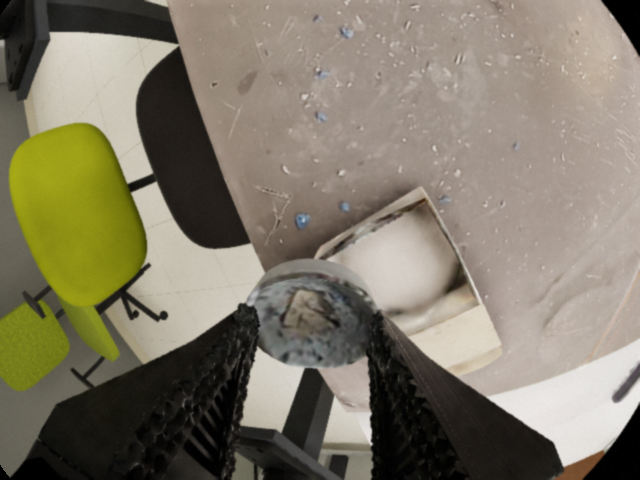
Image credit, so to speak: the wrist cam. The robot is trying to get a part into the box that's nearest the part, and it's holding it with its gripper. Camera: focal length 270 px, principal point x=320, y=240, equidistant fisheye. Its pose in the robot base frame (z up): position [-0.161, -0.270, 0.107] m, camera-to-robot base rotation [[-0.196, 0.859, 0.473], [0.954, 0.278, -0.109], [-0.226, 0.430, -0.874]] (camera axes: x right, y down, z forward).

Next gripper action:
Tilt the part's tail end 11° to the left, pivoting on its leading end. Shift the part 32.9 mm to the right and 13.7 mm nearer to the camera. Then guide it straight in.

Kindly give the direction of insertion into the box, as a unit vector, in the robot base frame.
[0.00, 0.00, -1.00]

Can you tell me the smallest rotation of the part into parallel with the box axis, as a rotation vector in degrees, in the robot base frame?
[11, 2, 0]

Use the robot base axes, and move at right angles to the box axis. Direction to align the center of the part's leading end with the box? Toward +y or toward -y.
+y

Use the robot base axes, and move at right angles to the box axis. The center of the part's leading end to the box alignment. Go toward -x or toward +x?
-x
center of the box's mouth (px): x=400, y=288
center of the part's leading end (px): x=312, y=308
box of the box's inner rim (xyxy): [311, 201, 480, 348]
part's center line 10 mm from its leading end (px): x=311, y=325
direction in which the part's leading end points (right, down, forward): [0.04, -0.44, 0.90]
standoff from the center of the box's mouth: 5.0 mm
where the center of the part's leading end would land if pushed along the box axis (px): x=315, y=300
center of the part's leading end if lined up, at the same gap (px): x=401, y=296
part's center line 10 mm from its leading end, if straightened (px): x=306, y=324
